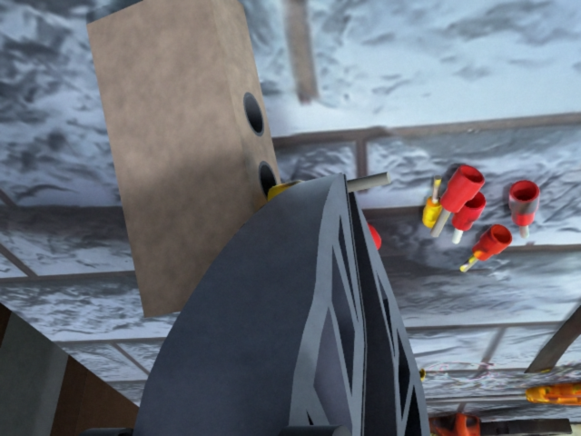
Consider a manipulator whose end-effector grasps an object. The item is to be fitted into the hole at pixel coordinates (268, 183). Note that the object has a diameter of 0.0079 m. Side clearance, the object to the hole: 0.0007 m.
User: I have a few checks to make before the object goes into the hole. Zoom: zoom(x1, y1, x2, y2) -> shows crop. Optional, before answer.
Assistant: zoom(230, 90, 410, 270)
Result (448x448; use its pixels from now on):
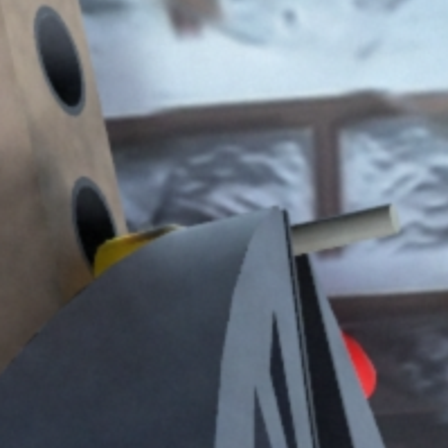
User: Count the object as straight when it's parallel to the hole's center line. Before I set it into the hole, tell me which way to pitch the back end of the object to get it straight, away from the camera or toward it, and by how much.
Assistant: Away from the camera by 7°
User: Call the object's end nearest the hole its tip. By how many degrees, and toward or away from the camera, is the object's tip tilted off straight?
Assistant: 7 degrees, away from the camera.
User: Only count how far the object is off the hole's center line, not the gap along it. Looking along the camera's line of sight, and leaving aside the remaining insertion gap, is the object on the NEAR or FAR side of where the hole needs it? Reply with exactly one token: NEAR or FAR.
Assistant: NEAR
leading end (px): (114, 283)
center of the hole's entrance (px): (97, 232)
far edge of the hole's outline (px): (113, 229)
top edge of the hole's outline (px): (85, 185)
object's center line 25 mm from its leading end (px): (366, 221)
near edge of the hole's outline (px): (79, 236)
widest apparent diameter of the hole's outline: 97 px
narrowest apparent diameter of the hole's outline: 35 px
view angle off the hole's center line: 69°
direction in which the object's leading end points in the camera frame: [-0.87, 0.20, 0.45]
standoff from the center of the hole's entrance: 0.3 cm
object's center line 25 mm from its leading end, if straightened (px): (374, 219)
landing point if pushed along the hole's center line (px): (88, 289)
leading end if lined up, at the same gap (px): (122, 225)
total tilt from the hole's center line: 7°
